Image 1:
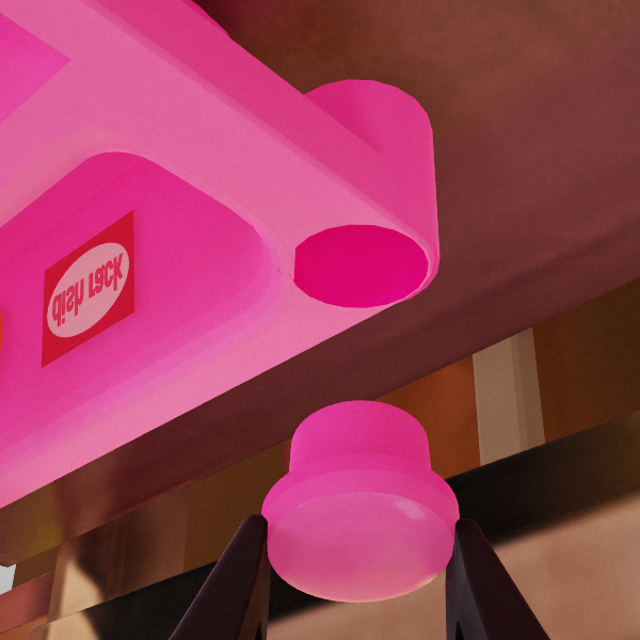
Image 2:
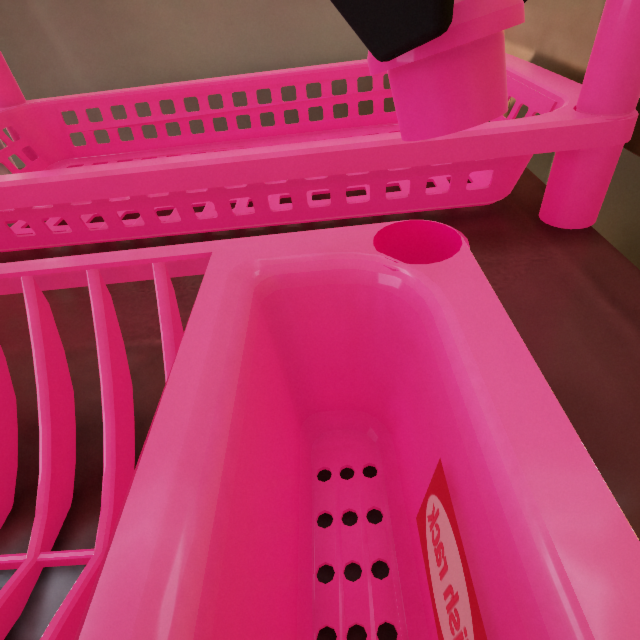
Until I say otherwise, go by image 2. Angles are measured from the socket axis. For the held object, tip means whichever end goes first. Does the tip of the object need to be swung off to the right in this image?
No.
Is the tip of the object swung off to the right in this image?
Yes.
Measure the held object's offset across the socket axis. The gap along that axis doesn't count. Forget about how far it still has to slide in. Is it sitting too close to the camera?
Yes
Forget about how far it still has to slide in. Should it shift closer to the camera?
No
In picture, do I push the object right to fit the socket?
No
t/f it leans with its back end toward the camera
false
